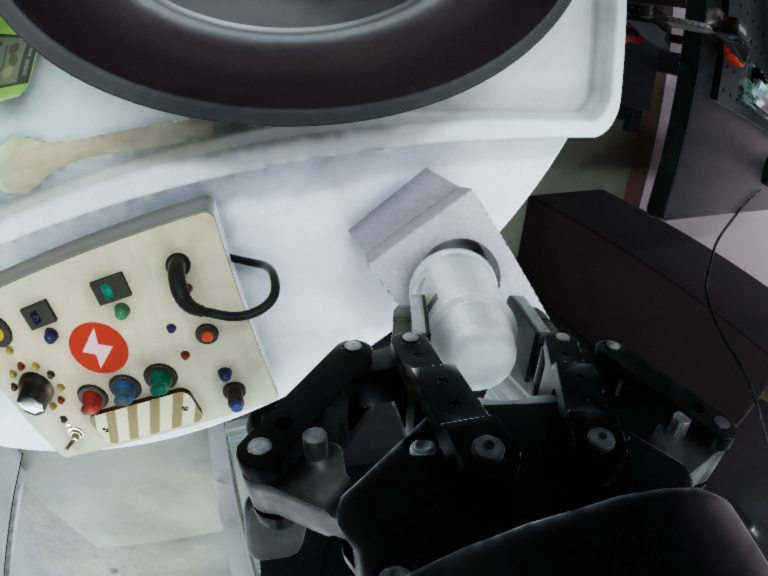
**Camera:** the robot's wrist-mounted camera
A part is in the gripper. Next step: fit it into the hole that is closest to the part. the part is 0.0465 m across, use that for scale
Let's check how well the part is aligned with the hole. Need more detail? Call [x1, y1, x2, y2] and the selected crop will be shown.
[280, 140, 520, 380]
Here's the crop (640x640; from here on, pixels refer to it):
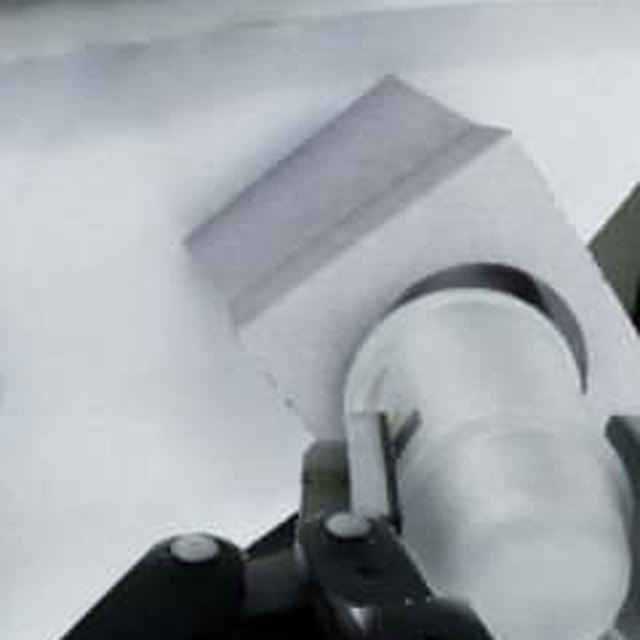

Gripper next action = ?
Tilt the part's back end 6° right and 4° up in the image, pivoting on its leading end. Move the part 4.4 mm right and 2.5 mm up in the image. Then slide it straight in.

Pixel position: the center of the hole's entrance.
x=476, y=380

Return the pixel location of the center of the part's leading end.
x=462, y=402

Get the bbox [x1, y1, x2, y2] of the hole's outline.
[360, 263, 588, 490]

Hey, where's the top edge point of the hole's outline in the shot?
x=482, y=262

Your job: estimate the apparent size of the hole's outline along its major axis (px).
237 px

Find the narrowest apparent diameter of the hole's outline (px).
218 px

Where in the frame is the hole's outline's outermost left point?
x=359, y=383

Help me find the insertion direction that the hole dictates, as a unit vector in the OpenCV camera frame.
[-0.08, -0.30, 0.95]

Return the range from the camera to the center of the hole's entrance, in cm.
21.0 cm

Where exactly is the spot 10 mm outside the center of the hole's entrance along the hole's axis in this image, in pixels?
x=490, y=395

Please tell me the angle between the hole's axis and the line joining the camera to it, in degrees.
23°

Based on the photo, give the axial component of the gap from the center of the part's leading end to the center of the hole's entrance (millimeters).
6.2 mm

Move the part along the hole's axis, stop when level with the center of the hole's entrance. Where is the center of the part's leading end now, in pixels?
x=455, y=392
